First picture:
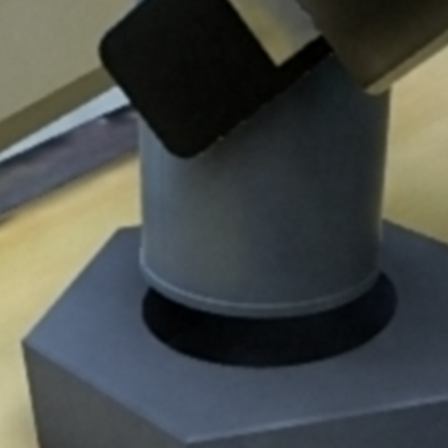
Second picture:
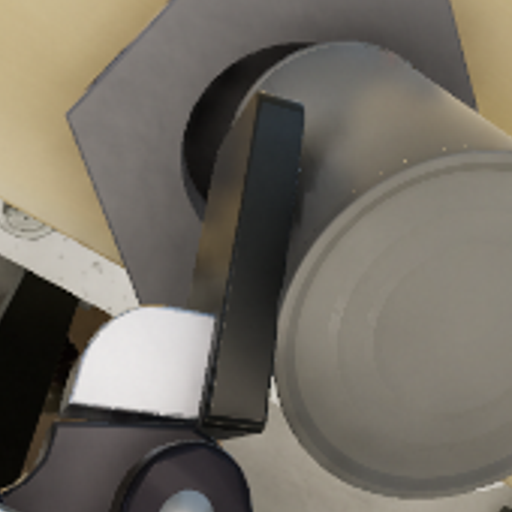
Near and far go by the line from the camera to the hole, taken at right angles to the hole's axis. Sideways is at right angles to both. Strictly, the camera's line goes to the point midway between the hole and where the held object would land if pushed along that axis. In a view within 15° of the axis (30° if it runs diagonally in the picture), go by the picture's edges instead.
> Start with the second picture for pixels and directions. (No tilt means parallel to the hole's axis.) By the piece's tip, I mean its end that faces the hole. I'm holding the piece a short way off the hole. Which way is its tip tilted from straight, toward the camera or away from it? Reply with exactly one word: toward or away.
toward
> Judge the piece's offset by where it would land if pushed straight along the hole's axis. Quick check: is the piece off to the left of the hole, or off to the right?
It's off to the right.
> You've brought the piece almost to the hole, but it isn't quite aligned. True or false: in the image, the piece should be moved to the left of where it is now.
True
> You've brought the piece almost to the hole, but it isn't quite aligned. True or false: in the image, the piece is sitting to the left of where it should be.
False
